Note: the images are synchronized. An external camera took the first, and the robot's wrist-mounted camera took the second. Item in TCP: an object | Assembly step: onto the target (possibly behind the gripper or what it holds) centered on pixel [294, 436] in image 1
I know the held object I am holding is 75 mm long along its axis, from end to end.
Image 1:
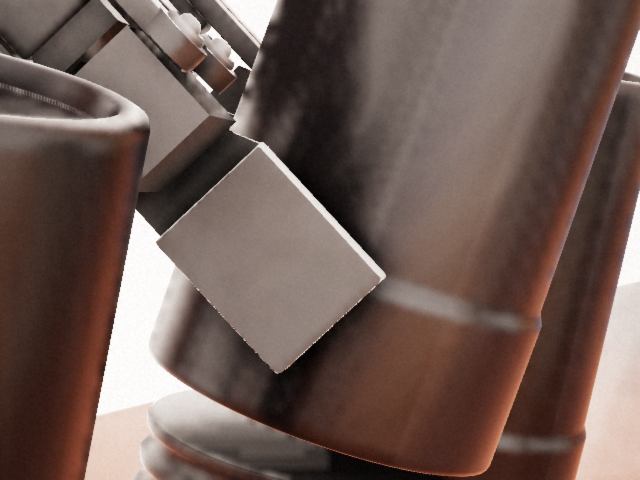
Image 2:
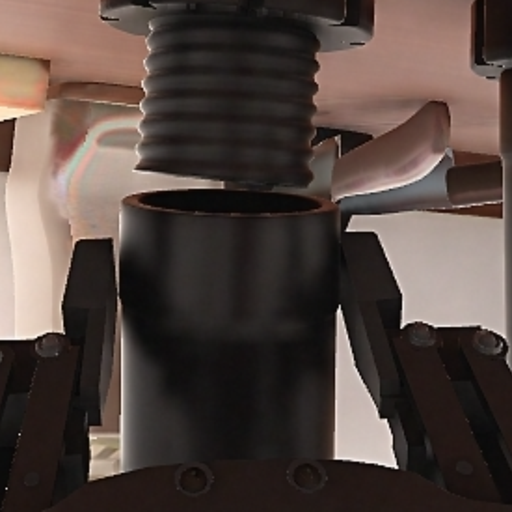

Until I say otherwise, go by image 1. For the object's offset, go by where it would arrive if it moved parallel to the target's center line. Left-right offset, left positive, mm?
-1.9 mm

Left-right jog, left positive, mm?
1.9 mm

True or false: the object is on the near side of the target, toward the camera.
False

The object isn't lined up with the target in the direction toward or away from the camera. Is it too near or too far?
Too far

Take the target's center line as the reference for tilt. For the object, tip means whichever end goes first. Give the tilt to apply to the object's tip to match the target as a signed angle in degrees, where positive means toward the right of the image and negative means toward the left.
+7°

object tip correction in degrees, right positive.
7

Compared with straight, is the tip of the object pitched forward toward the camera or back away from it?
The tip is pitched forward toward the camera.

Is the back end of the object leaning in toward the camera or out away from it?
away
